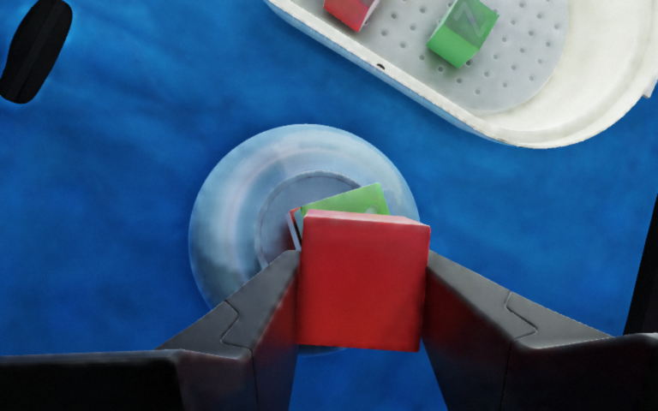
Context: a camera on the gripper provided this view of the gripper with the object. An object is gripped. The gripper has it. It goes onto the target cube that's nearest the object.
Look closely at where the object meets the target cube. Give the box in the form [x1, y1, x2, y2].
[140, 81, 470, 411]
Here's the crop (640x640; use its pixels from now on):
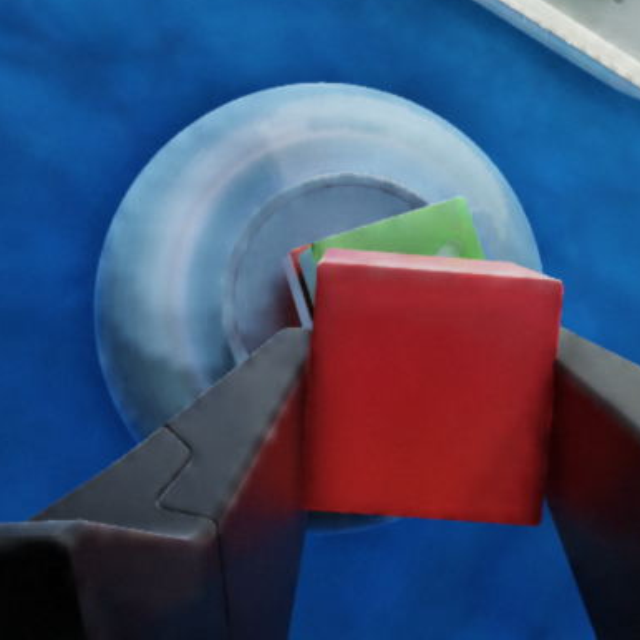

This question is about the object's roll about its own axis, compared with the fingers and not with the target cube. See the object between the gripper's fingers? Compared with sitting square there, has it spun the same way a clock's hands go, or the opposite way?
It has spun the same way as a clock's hands, by 6.4°.

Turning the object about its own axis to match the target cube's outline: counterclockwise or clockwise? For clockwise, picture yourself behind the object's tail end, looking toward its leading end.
counterclockwise

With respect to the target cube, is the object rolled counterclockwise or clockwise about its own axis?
clockwise

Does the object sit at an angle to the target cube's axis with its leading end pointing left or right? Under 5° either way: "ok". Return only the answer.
right

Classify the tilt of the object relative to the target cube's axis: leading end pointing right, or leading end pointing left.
right

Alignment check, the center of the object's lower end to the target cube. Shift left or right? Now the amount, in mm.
3.7 mm right

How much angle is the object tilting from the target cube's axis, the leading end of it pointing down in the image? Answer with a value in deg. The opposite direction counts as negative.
-8.3

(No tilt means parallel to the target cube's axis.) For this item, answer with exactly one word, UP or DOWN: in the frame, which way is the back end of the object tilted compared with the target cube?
DOWN

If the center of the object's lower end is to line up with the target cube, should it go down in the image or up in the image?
up

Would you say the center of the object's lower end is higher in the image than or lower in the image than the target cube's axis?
lower

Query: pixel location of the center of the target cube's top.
(415, 299)

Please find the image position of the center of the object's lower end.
(412, 350)

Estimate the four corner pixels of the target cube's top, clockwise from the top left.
(309, 243), (465, 193), (518, 353), (363, 410)

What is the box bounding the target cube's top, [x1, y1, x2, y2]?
[309, 193, 518, 410]

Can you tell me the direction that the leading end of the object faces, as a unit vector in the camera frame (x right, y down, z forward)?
[-0.02, -0.05, 1.00]

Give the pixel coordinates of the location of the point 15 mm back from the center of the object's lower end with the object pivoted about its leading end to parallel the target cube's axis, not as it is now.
(436, 354)

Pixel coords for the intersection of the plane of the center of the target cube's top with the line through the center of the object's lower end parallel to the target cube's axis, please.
(395, 346)
